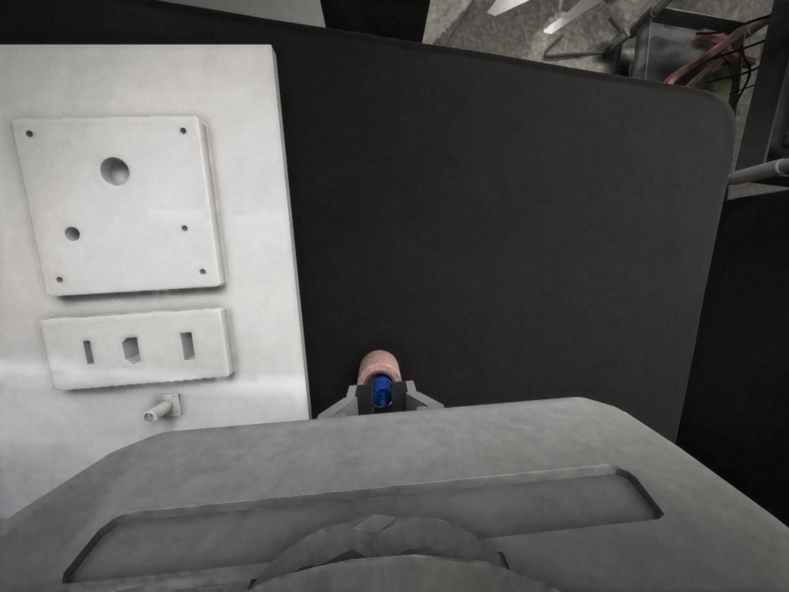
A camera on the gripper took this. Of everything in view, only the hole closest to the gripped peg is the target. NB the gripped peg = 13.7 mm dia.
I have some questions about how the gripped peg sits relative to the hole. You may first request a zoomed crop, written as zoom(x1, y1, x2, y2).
zoom(340, 340, 440, 440)
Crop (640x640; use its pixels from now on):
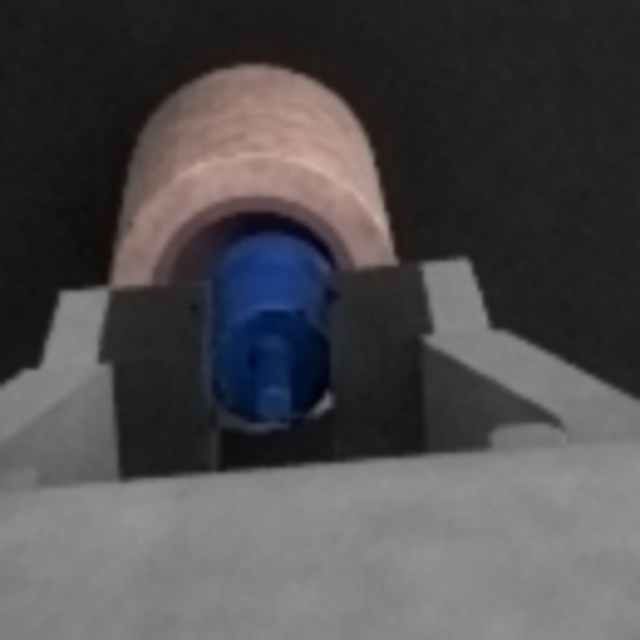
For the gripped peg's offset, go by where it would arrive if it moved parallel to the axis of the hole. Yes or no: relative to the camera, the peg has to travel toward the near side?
No
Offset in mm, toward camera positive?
2.0 mm
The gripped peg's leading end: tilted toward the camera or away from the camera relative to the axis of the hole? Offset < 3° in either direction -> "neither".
neither
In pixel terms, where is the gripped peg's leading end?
(270, 292)
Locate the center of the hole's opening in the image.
(254, 295)
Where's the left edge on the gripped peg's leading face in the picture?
(205, 296)
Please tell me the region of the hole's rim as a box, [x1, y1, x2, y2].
[165, 210, 342, 380]
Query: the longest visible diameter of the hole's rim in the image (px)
178 px
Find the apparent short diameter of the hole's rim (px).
168 px
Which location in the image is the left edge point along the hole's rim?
(165, 300)
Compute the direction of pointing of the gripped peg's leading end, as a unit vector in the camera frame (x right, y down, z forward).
[-0.06, -0.13, 0.99]
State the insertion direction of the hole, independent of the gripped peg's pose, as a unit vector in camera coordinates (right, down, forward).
[-0.07, -0.10, 0.99]
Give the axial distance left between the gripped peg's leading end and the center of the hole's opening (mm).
3.6 mm
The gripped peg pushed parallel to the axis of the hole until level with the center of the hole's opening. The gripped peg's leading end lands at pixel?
(269, 277)
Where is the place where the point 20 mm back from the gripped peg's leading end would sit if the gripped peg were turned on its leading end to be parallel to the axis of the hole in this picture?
(274, 392)
